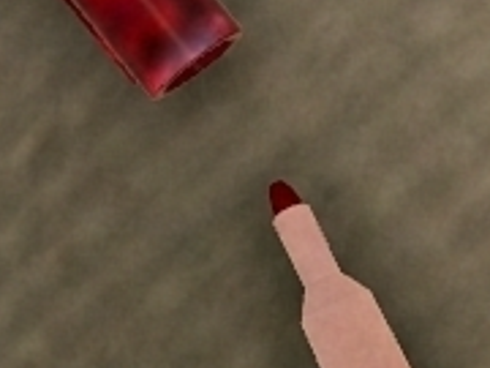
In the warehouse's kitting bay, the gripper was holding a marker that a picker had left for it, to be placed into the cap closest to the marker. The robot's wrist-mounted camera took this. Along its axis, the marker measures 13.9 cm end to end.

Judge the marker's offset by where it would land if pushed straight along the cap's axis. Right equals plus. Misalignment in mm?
-2 mm
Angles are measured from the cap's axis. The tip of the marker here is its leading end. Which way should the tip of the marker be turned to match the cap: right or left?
Left
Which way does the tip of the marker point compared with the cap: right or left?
Right
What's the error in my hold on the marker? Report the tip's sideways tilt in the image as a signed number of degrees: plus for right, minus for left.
11°
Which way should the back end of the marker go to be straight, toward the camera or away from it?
Away from the camera, by 18°.
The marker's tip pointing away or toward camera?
away
